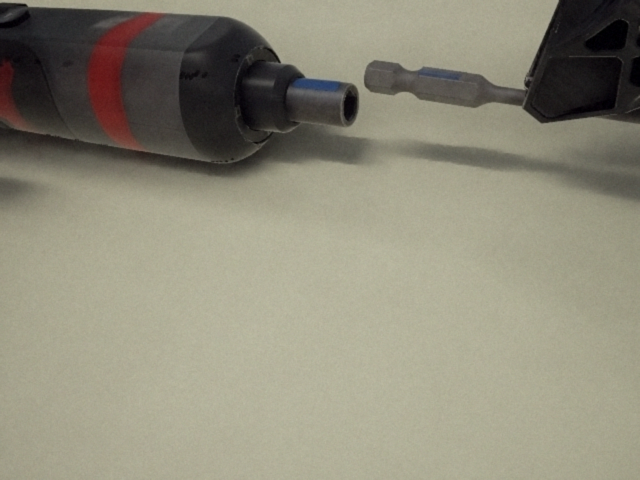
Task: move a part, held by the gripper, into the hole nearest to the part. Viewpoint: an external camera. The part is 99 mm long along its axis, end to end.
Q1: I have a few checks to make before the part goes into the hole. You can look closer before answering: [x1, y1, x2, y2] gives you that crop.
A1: [300, 0, 490, 190]
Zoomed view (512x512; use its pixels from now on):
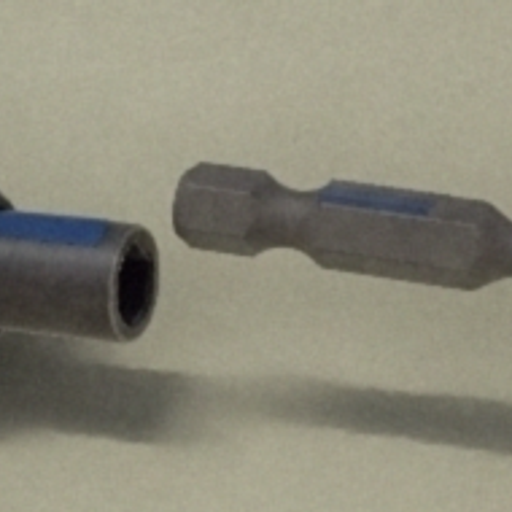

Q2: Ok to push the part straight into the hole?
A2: No. Swing the part's rear end 3° toward the top of the picture and 4° nearer to the camera, pivoting on its leading end. Shift the part 7.1 mm toward the bottom of the picture and 2.4 mm further from the camera. Then slide it straight in.
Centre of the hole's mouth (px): (136, 284)
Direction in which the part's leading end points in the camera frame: [-0.91, -0.22, 0.36]
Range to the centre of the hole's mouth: 17.6 cm
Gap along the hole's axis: 4.6 mm
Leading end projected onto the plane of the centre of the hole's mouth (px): (133, 198)
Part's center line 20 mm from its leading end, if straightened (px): (413, 223)
